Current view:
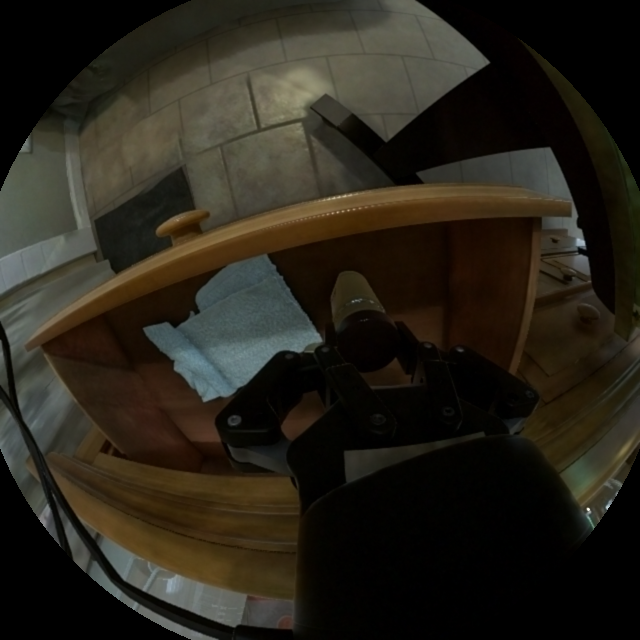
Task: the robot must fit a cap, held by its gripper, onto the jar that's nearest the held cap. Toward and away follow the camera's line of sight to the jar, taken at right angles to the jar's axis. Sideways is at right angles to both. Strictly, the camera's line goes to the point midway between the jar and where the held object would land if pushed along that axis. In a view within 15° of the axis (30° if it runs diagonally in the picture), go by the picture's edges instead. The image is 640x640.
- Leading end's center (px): (365, 337)
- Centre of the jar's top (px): (363, 331)
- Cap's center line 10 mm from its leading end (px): (368, 346)
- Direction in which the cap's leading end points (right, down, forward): [0.00, -0.51, 0.86]
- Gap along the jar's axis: 9.4 mm
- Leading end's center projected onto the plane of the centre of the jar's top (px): (363, 330)
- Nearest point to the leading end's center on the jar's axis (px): (365, 338)
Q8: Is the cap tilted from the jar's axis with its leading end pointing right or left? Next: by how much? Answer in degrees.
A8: Right, 2°
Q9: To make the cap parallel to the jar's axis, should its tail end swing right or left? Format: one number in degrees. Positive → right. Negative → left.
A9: +2
